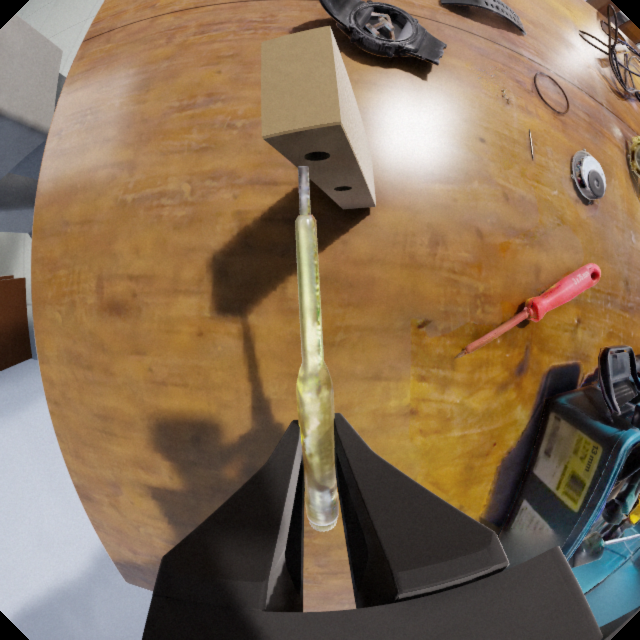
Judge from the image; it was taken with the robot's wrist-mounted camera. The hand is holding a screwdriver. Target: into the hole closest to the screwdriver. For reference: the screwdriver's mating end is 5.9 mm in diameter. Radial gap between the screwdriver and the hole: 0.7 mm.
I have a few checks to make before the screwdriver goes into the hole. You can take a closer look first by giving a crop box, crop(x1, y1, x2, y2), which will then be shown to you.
crop(220, 110, 400, 290)
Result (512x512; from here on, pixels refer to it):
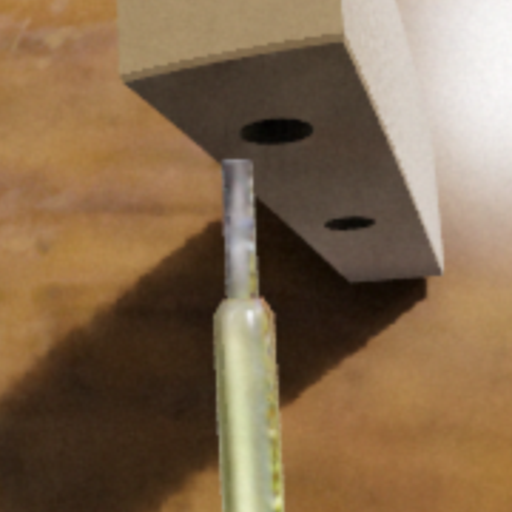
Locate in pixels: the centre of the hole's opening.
(276, 131)
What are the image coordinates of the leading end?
(236, 160)
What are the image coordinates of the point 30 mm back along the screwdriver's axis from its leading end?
(250, 460)
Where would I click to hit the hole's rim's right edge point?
(313, 130)
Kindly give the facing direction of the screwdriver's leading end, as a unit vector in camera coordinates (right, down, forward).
[-0.04, -0.95, -0.31]
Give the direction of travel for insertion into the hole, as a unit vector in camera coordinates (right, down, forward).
[-0.06, -0.98, -0.18]
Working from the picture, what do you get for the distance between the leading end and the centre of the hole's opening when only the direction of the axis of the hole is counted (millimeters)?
2 mm
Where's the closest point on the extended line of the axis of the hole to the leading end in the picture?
(277, 152)
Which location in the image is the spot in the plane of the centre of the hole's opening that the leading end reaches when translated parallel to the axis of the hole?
(235, 139)
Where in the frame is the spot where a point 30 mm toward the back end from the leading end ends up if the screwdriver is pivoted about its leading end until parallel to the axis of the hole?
(255, 463)
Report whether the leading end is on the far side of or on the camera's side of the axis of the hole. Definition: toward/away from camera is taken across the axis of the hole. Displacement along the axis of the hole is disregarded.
far side
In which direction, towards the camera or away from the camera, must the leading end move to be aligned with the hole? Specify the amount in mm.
towards, 1 mm
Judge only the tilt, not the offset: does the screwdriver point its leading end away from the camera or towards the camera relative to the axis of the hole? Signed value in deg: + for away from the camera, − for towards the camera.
-8
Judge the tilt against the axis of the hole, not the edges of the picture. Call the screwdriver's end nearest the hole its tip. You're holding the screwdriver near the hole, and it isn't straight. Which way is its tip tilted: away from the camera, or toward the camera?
toward
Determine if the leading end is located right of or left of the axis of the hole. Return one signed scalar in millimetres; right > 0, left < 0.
-4
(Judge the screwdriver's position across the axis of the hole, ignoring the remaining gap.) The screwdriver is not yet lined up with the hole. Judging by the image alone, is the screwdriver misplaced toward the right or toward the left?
Toward the left
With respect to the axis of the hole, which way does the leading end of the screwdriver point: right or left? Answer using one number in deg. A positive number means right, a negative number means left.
1
